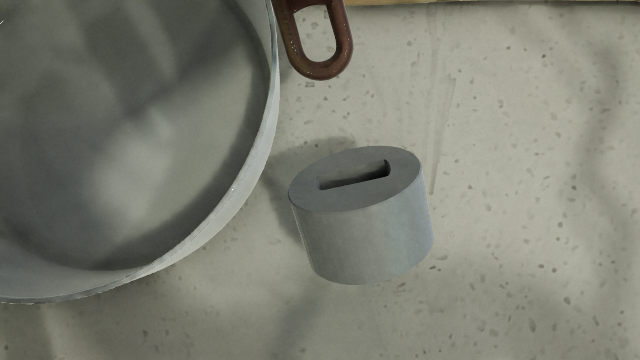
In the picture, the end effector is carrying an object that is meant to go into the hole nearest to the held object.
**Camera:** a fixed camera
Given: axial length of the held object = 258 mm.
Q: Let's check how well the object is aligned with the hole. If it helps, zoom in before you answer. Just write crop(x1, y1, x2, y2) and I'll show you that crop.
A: crop(220, 0, 500, 280)
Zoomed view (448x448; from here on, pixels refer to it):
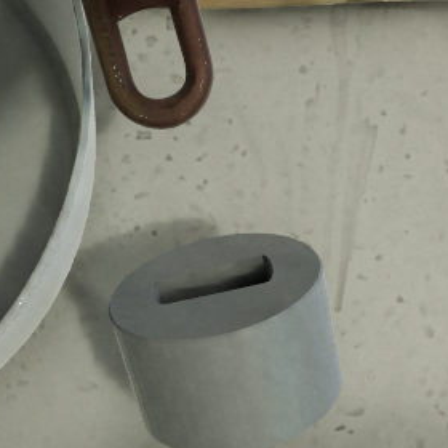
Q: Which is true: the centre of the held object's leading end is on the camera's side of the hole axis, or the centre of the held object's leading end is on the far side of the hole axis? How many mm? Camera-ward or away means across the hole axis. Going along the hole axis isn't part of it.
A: 2.3 mm to the camera's side
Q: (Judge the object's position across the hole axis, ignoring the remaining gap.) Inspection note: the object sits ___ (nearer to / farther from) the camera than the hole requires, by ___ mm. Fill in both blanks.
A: Nearer to, 2.3 mm
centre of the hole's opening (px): (212, 281)
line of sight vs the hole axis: 63°
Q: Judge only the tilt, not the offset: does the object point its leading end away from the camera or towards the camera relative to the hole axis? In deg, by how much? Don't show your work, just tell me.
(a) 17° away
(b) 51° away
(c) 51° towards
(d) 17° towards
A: d
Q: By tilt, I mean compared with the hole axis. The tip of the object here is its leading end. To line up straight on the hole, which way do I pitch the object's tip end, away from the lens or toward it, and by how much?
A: Away from the lens, 17°
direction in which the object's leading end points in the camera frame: [0.26, 0.95, 0.16]
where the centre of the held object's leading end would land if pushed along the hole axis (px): (213, 286)
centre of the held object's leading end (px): (174, 127)
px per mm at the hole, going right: 4.7
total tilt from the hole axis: 17°
